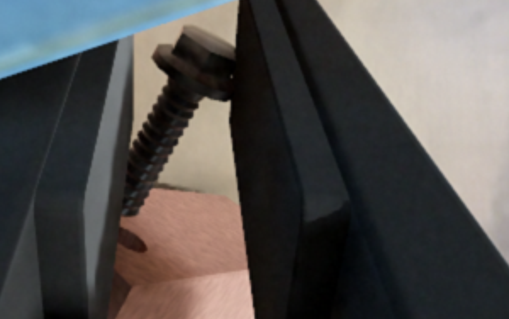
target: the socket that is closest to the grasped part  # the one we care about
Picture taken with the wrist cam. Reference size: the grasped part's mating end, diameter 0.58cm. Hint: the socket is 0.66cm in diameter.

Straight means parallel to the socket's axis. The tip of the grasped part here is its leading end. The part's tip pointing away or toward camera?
away
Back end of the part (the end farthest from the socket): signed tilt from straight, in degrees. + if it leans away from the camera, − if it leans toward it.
-13°
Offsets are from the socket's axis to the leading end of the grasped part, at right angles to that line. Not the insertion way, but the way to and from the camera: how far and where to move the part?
1.9 mm closer to the camera
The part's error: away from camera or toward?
Away from the camera.
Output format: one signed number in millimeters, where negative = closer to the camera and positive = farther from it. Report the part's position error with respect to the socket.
1.9
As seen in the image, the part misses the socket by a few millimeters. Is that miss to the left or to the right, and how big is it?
To the left, 3.0 mm
